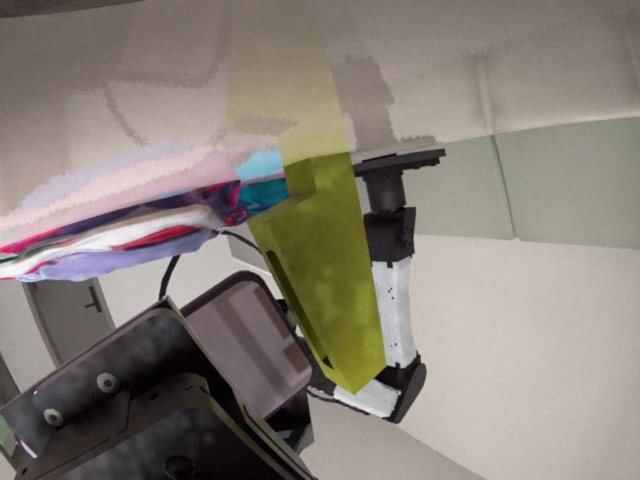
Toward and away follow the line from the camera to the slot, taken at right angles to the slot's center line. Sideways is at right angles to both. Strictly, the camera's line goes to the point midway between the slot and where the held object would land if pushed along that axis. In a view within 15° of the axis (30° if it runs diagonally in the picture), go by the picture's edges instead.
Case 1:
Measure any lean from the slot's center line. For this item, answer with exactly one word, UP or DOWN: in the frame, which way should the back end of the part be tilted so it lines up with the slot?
UP
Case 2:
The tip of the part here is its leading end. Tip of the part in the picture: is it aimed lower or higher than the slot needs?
higher
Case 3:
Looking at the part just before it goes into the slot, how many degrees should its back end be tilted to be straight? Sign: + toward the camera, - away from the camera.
+2°
